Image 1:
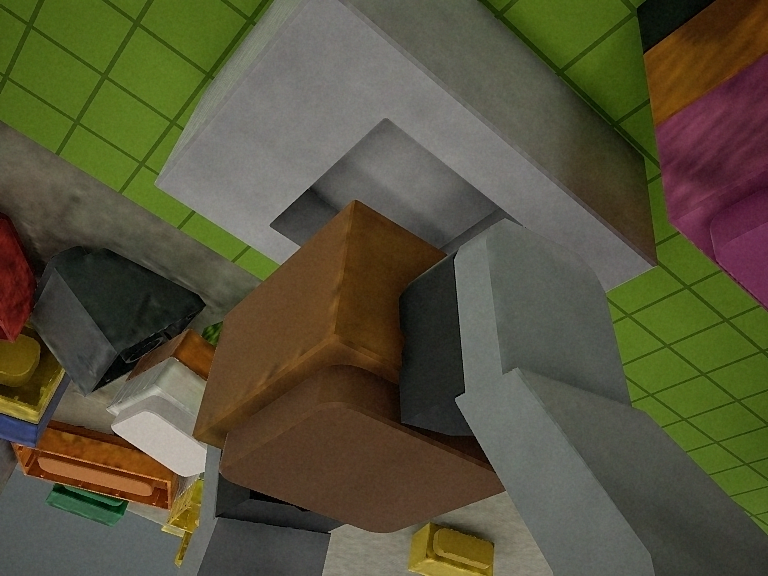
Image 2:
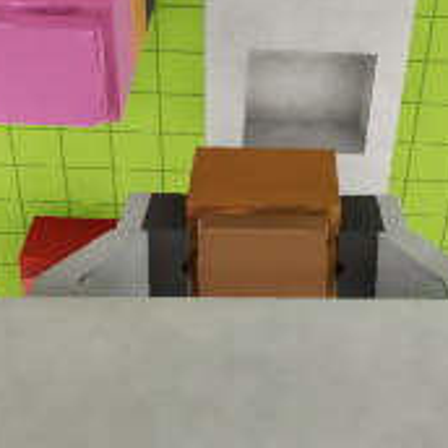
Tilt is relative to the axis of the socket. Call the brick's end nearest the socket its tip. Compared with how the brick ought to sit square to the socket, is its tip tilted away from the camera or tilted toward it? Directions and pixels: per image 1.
Toward it
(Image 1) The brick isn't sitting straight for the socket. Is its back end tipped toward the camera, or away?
Away
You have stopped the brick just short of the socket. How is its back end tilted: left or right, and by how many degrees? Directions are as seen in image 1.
Right, 4°
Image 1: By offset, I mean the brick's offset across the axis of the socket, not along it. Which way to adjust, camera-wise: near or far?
Far.
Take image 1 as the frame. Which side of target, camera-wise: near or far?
Near.
